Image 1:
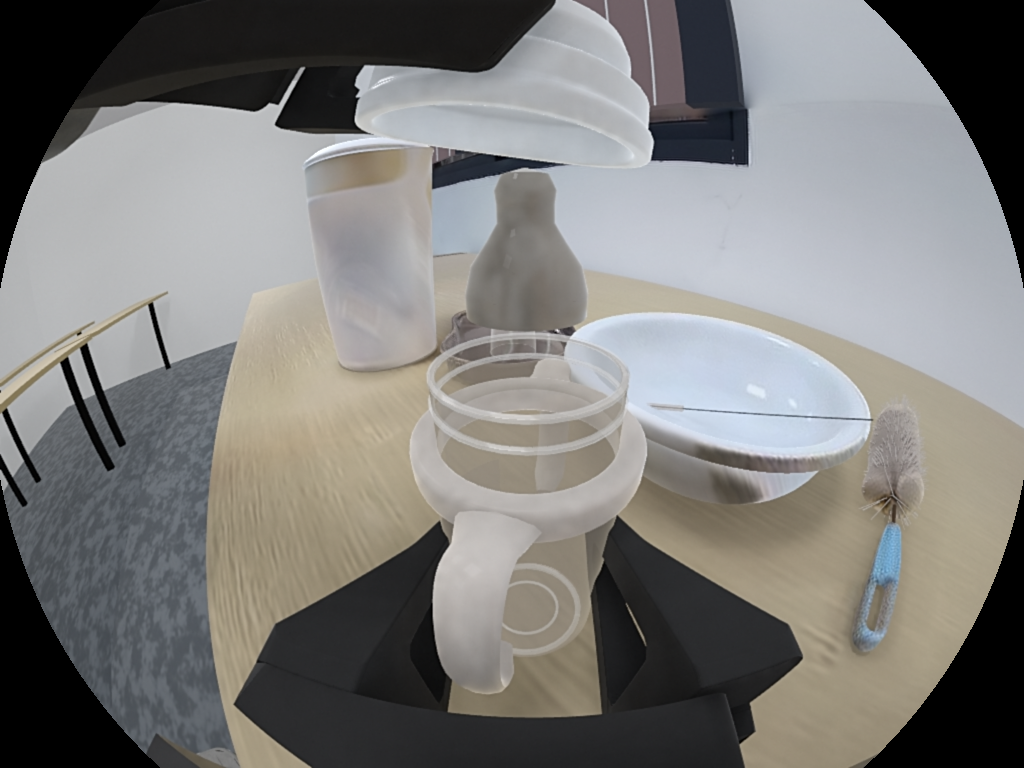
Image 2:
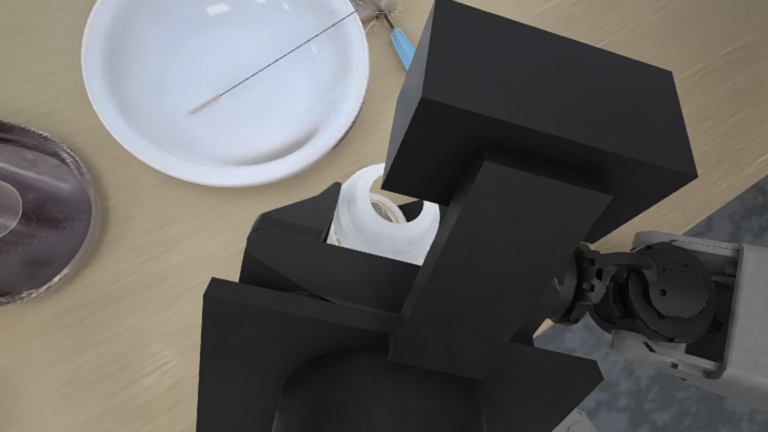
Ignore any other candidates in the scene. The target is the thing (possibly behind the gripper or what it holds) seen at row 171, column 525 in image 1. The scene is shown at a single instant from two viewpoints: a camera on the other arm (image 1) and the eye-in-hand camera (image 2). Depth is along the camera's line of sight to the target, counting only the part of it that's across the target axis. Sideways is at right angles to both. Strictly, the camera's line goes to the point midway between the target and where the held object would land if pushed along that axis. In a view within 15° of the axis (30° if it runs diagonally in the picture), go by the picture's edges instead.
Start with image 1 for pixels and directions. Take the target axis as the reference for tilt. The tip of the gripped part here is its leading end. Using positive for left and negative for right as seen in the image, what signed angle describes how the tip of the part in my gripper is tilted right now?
10°
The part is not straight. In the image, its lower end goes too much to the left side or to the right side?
left
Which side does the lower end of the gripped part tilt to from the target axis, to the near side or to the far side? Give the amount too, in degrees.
3° to the far side
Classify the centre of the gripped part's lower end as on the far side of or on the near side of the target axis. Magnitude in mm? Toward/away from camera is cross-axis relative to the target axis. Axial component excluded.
5.7 mm to the near side
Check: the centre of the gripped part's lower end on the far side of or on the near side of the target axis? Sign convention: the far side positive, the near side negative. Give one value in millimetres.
-5.7
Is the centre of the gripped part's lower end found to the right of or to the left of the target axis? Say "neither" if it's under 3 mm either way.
left
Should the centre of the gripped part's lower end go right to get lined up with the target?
yes
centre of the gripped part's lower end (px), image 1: (502, 139)
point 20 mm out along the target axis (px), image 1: (522, 79)
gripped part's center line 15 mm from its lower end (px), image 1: (515, 66)
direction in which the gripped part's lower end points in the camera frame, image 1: [-0.15, 0.86, 0.48]
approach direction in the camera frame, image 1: [0.02, 0.89, 0.45]
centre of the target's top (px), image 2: (373, 210)
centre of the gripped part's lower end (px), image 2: (385, 217)
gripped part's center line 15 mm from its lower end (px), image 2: (392, 205)
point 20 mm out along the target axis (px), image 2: (379, 199)
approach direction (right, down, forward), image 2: [-0.16, 0.24, 0.96]
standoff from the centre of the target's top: 5.4 mm
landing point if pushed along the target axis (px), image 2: (383, 220)
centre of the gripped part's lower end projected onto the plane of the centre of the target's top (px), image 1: (503, 167)
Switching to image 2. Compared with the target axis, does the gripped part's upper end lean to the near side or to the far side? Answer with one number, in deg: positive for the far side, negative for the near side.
+10
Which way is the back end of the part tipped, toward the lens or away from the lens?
Away from the lens
